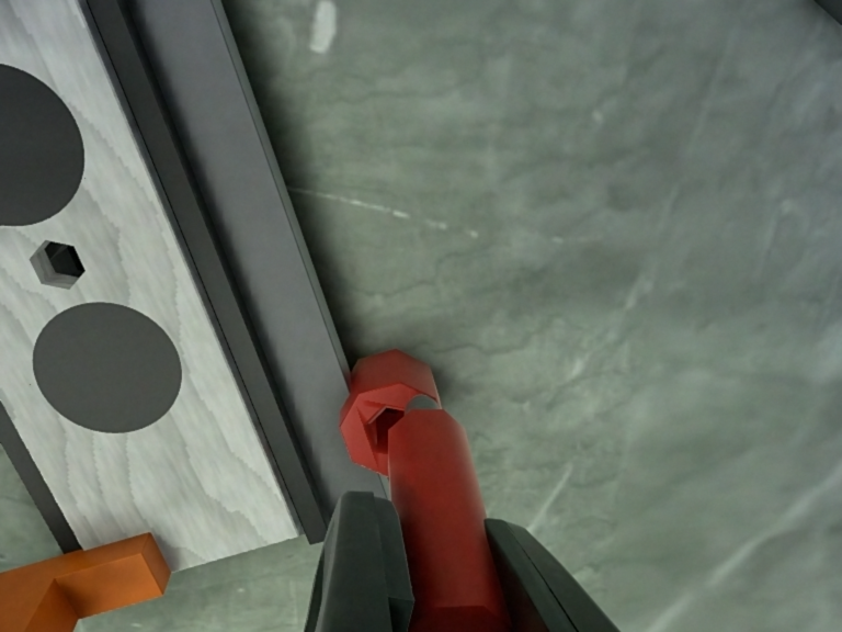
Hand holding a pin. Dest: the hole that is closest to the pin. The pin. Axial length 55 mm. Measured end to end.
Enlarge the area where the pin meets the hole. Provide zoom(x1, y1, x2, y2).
zoom(280, 290, 520, 530)
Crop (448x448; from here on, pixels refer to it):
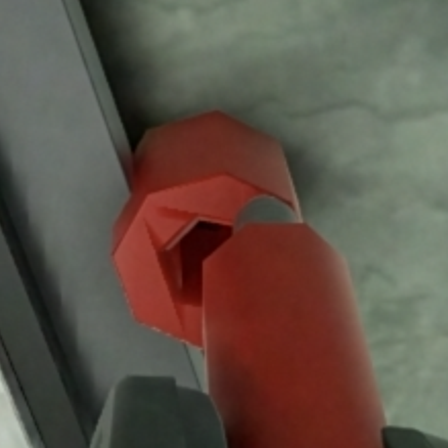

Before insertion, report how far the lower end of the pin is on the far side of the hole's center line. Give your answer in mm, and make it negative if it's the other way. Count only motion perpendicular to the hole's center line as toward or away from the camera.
-6

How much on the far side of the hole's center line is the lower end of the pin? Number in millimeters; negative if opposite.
-6

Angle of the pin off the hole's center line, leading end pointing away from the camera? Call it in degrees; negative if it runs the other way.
0

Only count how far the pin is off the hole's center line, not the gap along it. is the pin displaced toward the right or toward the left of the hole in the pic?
toward the right

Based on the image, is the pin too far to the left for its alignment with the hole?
No

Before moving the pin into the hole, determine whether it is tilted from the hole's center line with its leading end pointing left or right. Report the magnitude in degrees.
1 degree right

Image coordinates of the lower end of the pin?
(263, 212)

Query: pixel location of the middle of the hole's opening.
(213, 263)

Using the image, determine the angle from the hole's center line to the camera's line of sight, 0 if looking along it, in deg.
29

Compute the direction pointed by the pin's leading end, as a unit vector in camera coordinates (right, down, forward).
[-0.07, -0.36, 0.93]

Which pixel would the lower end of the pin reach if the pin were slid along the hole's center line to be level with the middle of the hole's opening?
(261, 202)
